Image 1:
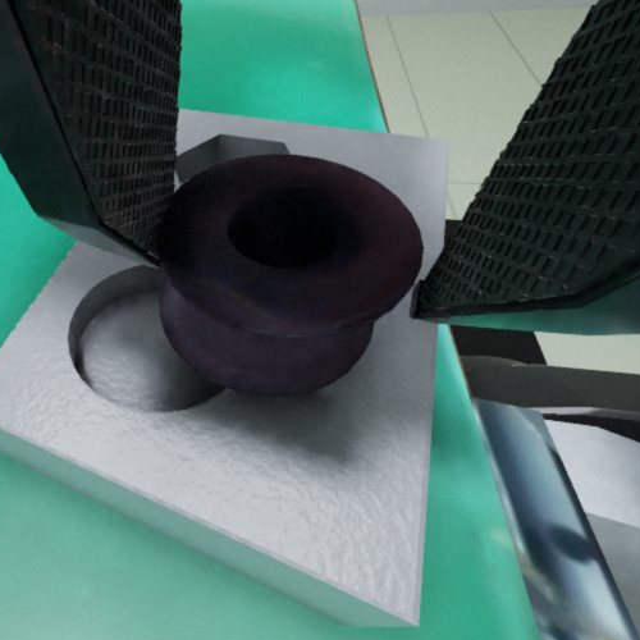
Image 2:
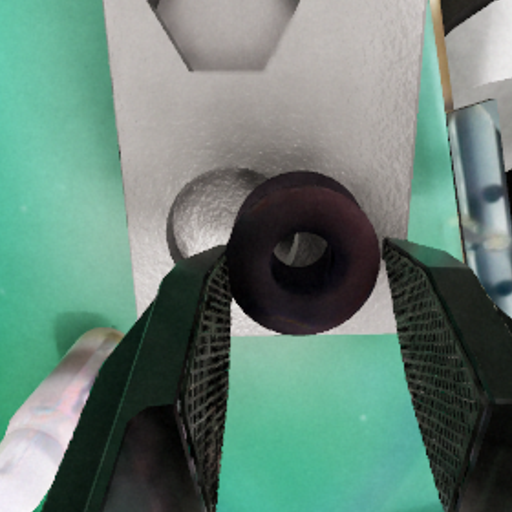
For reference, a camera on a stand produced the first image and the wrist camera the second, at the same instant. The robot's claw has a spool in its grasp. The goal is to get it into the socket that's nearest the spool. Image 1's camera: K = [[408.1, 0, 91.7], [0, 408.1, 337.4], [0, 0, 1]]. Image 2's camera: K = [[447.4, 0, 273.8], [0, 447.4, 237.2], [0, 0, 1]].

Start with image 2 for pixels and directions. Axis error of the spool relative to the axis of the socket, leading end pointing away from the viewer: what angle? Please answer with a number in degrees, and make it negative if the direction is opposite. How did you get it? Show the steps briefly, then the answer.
Leading end at (299, 239)
10 mm back along its center line: (302, 254)
If it were straight, that would be at (302, 253)
The difference has a component of 1.0 px away from the viewer
At about 4.24 px/mm, that's 1.0 / 4.24 = 0.2 mm
Its tail end leans asin(0.2 / 10) = 1° that way, so its leading end points toward the viewer
So: -1
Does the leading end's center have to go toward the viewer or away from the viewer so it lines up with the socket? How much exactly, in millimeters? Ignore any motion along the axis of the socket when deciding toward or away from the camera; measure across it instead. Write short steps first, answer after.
Image 2: leading end at (299, 239), socket at (232, 235)
Image 1: leading end at (259, 304), socket at (156, 328)
Let g be the gap along the axis, d the offset away from image 2's camera, and s the offset to the right in image 2
s ≈ 17.2 mm
In image 2 it looks -2.7 mm out along the axis: 0.3 g + 0.93 d - 0.22 s = -2.7
In image 1 it looks 4.2 mm out along the axis: 0.59 g - 0.75 d - 0.3 s = 4.2
Solving: g = 12.3 mm, d = -2.8 mm
So: 2.8 mm away
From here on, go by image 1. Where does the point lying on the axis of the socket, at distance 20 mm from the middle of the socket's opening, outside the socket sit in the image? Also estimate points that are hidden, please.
(157, 256)
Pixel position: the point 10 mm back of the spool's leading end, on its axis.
(274, 262)
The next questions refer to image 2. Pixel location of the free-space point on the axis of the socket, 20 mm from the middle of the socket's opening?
(226, 261)
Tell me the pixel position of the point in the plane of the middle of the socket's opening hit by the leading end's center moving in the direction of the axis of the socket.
(295, 225)
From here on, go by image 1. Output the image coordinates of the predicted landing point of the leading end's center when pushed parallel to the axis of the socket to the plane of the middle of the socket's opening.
(245, 346)
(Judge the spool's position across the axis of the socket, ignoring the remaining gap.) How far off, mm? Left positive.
-17.4 mm
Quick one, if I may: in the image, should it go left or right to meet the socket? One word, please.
left
